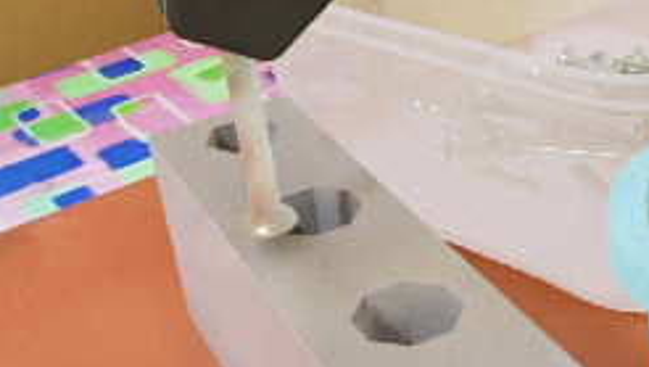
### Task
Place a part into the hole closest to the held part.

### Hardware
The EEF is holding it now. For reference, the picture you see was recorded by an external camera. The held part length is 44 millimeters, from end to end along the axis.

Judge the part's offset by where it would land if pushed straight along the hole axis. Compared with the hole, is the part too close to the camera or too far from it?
Too close
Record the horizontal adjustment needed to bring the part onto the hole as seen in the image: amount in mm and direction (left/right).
6.3 mm right
